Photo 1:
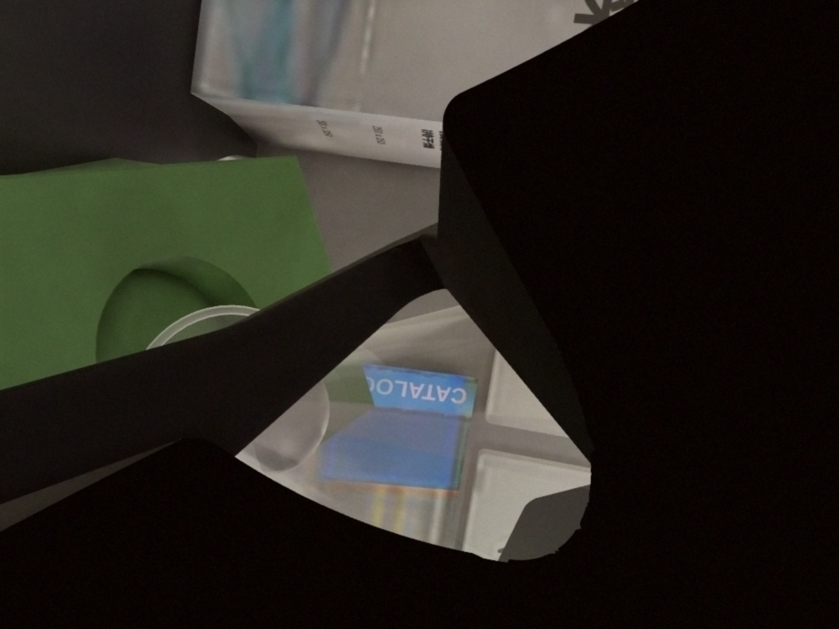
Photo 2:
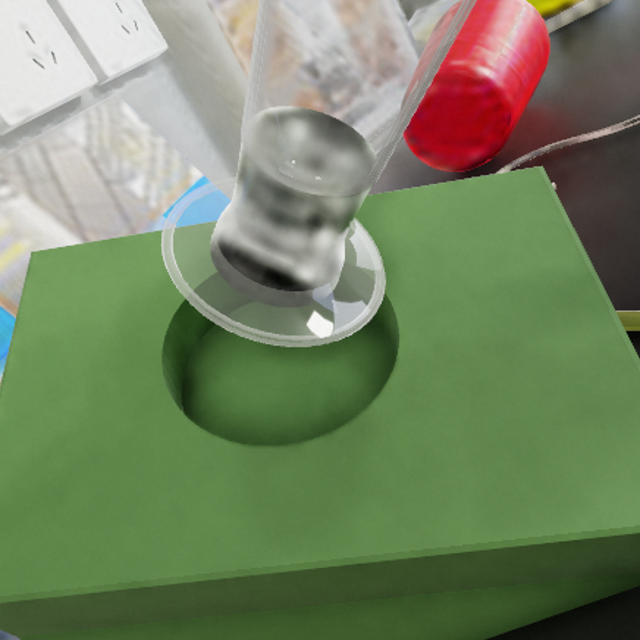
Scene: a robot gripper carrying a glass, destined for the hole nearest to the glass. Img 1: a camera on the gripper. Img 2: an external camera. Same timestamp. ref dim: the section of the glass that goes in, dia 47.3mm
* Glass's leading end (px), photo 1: [232, 404]
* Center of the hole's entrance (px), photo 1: [195, 353]
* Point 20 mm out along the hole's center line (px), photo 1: [249, 342]
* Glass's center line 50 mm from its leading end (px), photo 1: [327, 421]
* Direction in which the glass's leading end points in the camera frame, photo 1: [-0.58, 0.06, 0.81]
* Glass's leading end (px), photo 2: [276, 256]
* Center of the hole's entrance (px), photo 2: [277, 337]
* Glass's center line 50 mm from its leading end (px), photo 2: [356, 13]
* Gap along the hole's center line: 9.8 mm
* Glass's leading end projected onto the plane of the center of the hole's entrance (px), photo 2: [282, 287]
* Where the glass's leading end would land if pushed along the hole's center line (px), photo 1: [206, 407]
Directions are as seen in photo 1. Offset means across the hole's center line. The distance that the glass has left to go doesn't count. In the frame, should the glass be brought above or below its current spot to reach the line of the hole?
Above
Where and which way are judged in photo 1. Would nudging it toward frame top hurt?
No
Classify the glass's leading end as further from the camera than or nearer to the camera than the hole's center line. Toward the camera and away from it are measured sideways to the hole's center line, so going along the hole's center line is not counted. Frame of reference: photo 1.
Further
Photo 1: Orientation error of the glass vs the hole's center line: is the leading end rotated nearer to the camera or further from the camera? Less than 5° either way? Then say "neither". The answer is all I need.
Further
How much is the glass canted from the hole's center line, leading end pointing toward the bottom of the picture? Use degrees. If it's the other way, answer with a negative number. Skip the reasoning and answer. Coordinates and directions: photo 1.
-5
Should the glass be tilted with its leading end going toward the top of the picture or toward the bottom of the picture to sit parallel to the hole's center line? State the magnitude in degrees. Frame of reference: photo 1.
Down, 5°
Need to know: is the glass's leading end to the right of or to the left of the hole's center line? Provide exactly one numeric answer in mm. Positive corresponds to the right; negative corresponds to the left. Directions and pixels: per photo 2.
3.6
